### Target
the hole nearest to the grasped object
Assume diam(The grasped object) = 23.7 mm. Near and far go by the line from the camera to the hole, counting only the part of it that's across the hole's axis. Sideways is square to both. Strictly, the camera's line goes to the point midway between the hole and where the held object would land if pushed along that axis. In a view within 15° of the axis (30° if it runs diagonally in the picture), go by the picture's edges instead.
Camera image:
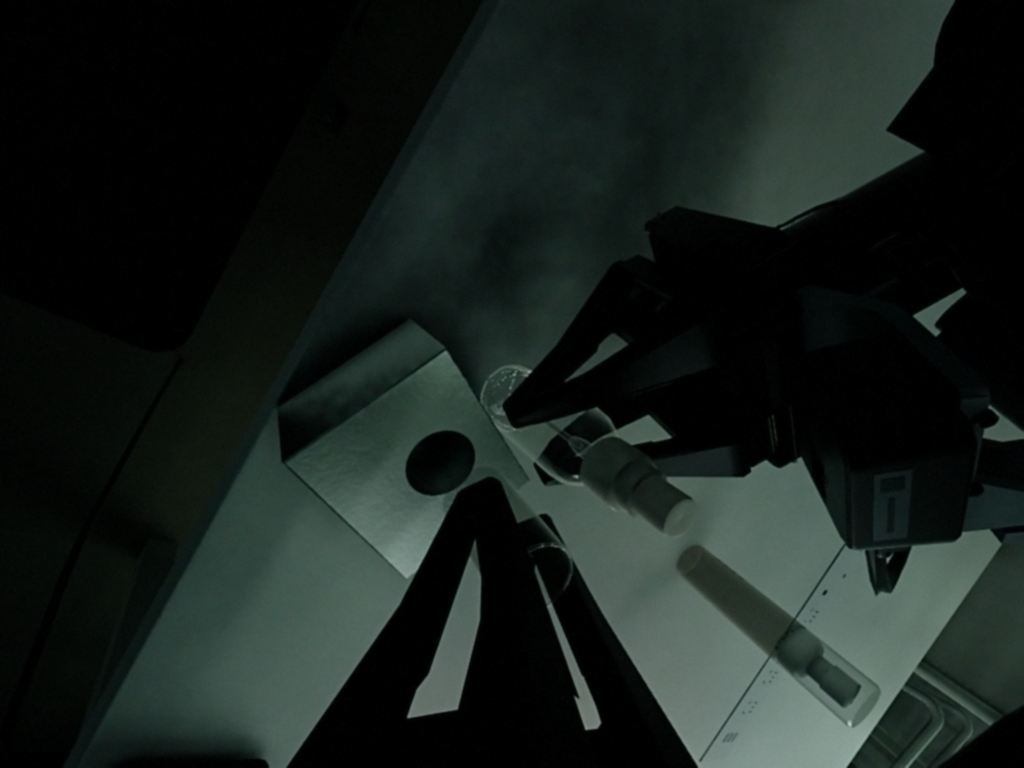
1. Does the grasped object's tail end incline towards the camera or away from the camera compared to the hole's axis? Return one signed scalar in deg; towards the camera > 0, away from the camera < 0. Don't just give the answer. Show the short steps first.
If it were straight, the grasped object would be seen about 41° from end-on
It's seen about 40° from end-on
Its tail end leans 41 - 40 = 1° towards the camera, so its leading end points away from the camera
Final answer: 1

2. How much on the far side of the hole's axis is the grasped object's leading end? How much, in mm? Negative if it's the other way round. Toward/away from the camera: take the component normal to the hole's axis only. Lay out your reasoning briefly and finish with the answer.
Leading end at (476, 499), hole at (441, 463)
Gap along the axis ≈ 24.2 mm
Pushed straight in, it lands at (451, 464)
Its miss has a component of 6.4 px away from the camera
Scale that way ≈ 2.17 px/mm
Offset = 6.4 / 2.17 = 2.9 mm
Final answer: 2.9

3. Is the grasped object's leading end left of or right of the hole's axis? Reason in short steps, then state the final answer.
Leading end at (476, 499), hole at (441, 463)
Gap along the axis ≈ 24.2 mm
Pushed straight in, it lands at (451, 464)
Its miss has a component of 8.2 px right
Scale that way ≈ 2.73 px/mm
Offset = 8.2 / 2.73 = 3.0 mm
Final answer: right

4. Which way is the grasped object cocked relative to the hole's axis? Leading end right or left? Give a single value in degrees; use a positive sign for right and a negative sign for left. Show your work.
Leading end at (476, 499)
10 mm back along its center line: (489, 516)
If it were straight, that would be at (489, 516)
The difference has a component of 0.0 px left
At about 3.24 px/mm, that's 0.0 / 3.24 = 0.0 mm
Its tail end leans asin(0.0 / 10) = 0° that way
Final answer: 0

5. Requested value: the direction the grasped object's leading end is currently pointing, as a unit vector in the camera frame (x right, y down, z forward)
[-0.45, -0.32, 0.84]

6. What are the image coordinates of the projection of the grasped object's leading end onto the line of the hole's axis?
(465, 499)

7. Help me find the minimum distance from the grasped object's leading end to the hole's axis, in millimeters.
4.2 mm
